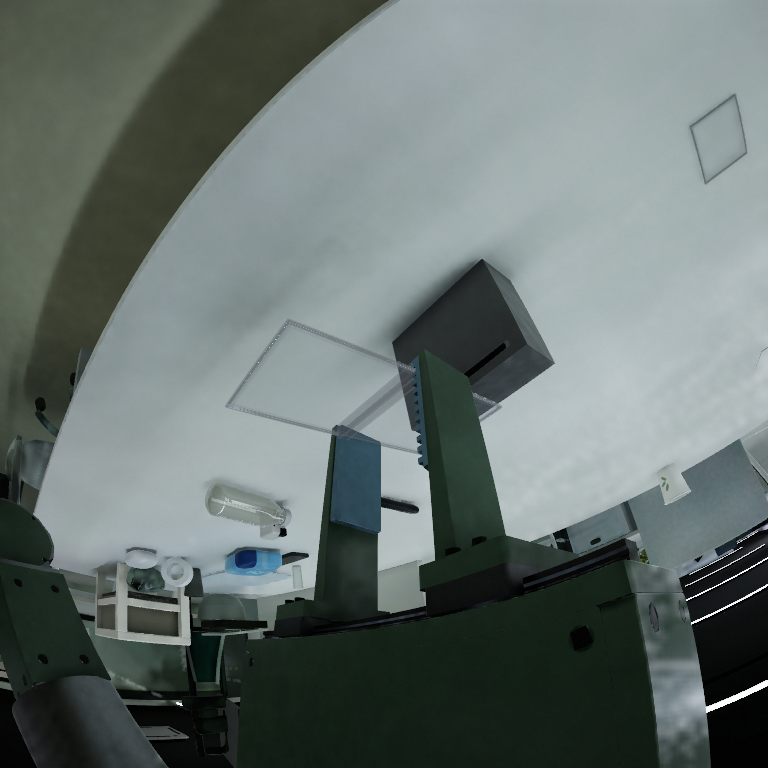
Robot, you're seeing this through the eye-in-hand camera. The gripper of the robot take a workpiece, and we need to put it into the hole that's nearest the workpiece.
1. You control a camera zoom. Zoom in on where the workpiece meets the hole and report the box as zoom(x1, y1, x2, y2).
zoom(170, 190, 570, 590)
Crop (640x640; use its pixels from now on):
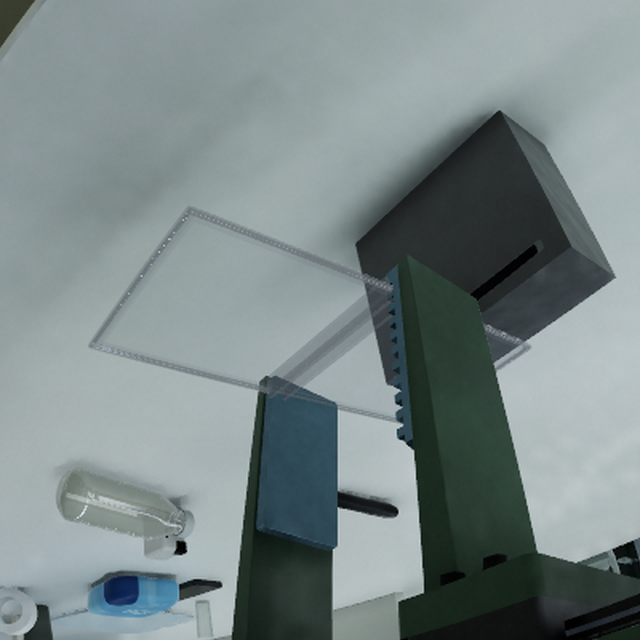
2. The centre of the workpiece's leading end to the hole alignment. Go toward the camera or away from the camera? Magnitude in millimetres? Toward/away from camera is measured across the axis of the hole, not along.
Away, 16.5 mm
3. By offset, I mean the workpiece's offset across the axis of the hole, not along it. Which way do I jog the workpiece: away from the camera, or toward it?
away
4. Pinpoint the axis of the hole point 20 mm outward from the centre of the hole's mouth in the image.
[435, 276]
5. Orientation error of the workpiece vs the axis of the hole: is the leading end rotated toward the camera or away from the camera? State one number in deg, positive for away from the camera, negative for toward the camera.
1
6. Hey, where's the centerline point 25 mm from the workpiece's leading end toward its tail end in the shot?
[411, 373]
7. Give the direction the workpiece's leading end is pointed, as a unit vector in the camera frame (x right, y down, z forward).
[0.76, 0.26, 0.60]
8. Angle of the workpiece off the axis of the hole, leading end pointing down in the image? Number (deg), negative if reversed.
0
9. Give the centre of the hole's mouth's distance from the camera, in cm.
20.8 cm
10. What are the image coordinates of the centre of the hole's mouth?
[476, 295]
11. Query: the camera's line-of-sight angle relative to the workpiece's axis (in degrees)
40 degrees
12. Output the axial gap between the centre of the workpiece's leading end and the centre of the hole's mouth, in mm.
6.2 mm
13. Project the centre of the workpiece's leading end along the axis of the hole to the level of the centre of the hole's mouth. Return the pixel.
[480, 392]
